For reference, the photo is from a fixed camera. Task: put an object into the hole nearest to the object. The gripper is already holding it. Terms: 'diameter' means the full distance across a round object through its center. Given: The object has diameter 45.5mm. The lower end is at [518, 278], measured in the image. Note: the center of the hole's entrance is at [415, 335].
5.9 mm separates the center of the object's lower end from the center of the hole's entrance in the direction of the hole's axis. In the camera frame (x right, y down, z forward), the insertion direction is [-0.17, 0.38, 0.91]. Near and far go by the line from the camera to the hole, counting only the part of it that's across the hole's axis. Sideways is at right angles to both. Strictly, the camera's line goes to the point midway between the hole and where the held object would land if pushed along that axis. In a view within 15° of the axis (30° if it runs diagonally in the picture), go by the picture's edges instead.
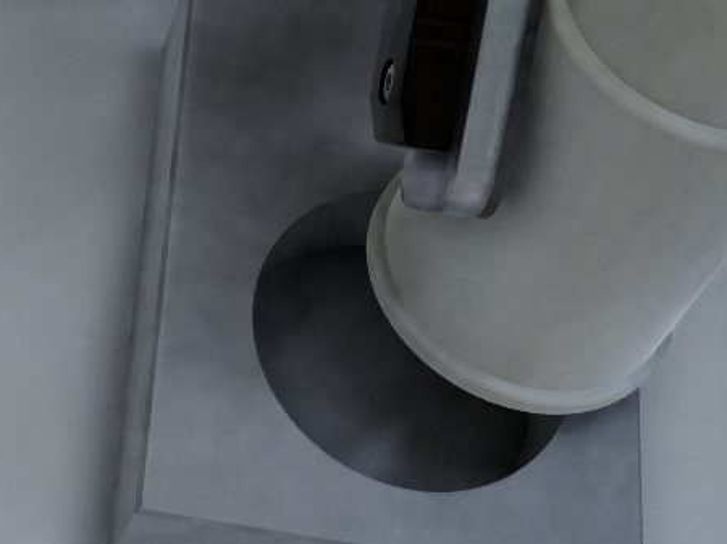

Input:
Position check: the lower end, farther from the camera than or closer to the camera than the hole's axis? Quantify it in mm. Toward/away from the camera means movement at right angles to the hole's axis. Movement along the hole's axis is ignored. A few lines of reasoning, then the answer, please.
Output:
Lower end at [518, 278], hole at [415, 335]
Gap along the axis ≈ 5.9 mm
Pushed straight in, it lands at [502, 298]
Its miss has a component of 81.7 px farther from the camera
Scale that way ≈ 5.79 px/mm
Offset = 81.7 / 5.79 = 14.1 mm
So: 14.1 mm farther
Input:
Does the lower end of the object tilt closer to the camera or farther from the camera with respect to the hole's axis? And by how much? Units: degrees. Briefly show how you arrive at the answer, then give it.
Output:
Lower end at [518, 278]
50 mm back along its center line: [686, 31]
If it were straight, that would be at [688, 71]
The difference has a component of 33.3 px farther from the camera
At about 6.45 px/mm, that's 33.3 / 6.45 = 5.2 mm
Its top leans asin(5.2 / 50) = 6° that way, so its lower end points closer to the camera
So: 6° closer
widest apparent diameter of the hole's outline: 339 px
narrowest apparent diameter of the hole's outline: 283 px
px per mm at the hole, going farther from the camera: 5.9
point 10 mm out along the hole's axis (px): [440, 302]
